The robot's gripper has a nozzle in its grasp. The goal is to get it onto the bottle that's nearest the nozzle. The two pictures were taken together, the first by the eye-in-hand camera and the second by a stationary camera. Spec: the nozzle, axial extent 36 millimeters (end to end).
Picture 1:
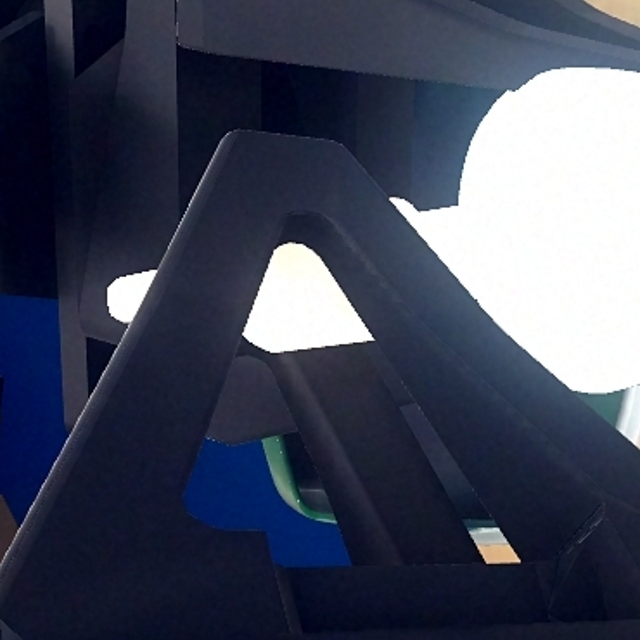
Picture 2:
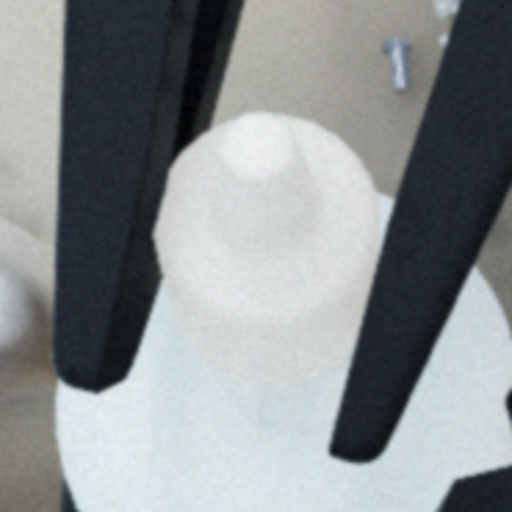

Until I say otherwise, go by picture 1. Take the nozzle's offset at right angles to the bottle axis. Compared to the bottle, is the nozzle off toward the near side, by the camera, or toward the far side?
Toward the near side, 2.4 mm.
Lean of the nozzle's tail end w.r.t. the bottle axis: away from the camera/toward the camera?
away
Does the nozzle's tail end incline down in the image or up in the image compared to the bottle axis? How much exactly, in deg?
up, 4 degrees
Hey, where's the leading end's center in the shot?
[401, 266]
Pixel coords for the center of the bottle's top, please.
[413, 263]
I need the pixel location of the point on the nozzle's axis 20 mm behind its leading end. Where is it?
[249, 285]
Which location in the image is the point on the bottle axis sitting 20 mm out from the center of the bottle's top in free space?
[274, 289]
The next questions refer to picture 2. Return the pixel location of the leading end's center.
[274, 280]
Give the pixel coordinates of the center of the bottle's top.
[292, 315]
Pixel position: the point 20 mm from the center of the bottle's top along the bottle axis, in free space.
[292, 235]
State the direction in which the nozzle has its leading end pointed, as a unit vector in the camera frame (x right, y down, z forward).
[-0.08, 0.36, 0.93]
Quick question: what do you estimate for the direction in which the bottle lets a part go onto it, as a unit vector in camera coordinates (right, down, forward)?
[-0.07, 0.45, 0.89]
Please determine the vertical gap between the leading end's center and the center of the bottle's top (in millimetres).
3.5 mm
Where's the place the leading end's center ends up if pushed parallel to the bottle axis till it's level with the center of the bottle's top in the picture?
[274, 293]
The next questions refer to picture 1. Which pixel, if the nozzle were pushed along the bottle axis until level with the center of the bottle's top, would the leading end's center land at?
[424, 262]
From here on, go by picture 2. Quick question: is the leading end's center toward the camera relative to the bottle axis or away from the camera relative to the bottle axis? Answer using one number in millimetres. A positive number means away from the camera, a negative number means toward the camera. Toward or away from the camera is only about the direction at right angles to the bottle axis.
2.0
